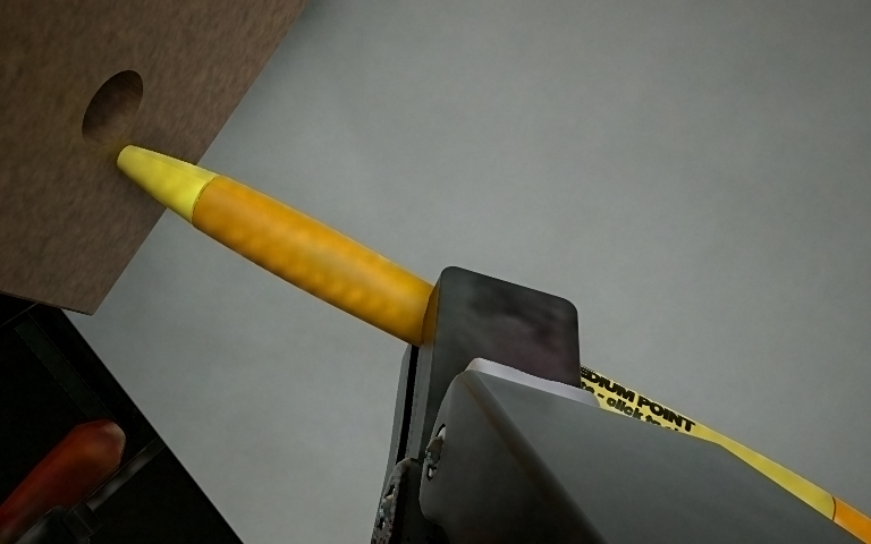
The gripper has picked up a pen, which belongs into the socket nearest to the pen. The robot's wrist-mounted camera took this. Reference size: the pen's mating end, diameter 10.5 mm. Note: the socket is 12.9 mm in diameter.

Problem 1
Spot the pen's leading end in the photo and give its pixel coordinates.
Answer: (124, 156)

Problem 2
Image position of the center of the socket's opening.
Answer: (113, 109)

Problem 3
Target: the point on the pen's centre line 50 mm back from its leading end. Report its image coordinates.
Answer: (399, 303)

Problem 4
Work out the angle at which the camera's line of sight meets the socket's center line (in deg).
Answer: 61°

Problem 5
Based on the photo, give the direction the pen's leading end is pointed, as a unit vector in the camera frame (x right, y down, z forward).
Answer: [-0.88, -0.47, 0.09]

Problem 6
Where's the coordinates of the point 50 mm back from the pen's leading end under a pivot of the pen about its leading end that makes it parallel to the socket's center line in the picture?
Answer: (386, 323)

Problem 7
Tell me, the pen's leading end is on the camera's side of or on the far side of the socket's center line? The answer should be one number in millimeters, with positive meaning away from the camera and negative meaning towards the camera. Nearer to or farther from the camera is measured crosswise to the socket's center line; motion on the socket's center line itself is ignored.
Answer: 10.0

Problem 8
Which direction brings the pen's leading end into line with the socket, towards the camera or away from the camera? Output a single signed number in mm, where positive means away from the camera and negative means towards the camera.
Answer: -10.0

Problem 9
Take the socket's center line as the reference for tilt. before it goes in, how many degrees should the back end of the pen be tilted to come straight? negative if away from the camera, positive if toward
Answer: +2°

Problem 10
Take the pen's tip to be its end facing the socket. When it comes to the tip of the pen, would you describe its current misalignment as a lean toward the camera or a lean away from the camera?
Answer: Toward

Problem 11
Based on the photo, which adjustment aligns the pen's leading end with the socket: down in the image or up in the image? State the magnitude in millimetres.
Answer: Up, 5.2 mm

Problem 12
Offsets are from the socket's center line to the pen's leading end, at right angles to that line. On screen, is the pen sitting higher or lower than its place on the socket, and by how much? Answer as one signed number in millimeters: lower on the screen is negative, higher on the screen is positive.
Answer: -5.2 mm

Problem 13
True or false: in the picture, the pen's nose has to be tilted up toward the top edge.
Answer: True
